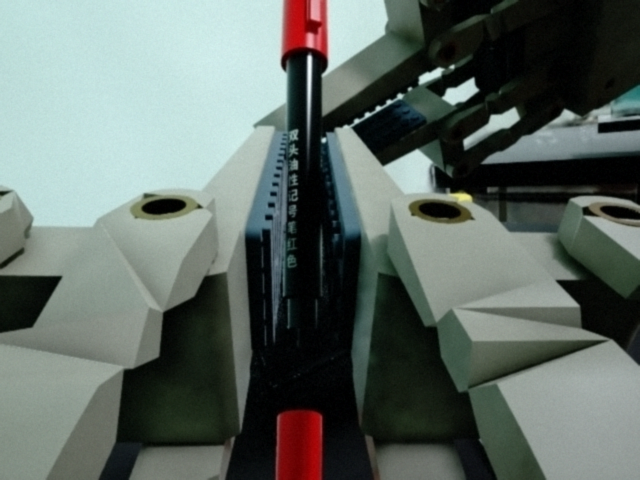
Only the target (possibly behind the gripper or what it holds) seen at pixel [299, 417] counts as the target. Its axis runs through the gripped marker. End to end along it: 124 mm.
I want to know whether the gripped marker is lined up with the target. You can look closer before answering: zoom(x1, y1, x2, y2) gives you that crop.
zoom(160, 240, 400, 480)
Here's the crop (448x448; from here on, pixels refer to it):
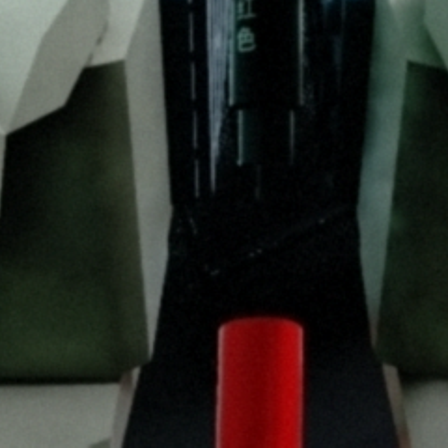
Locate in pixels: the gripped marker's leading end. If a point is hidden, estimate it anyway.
[265, 203]
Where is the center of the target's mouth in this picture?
[260, 330]
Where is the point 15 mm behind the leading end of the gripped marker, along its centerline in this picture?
[266, 80]
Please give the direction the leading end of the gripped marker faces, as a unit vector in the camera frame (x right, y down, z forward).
[0.00, 0.96, -0.27]
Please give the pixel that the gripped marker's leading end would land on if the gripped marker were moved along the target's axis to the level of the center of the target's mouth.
[263, 313]
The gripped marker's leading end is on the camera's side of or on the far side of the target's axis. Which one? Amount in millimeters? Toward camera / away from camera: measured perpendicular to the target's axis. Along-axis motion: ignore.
6.0 mm to the camera's side
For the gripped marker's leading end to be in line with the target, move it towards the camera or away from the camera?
Away
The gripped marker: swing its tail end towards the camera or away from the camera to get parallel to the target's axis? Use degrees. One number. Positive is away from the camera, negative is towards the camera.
+24
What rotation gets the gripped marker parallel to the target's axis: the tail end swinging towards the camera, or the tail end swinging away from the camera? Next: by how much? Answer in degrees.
24 degrees away
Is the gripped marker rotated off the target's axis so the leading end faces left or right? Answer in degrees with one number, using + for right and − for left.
+1
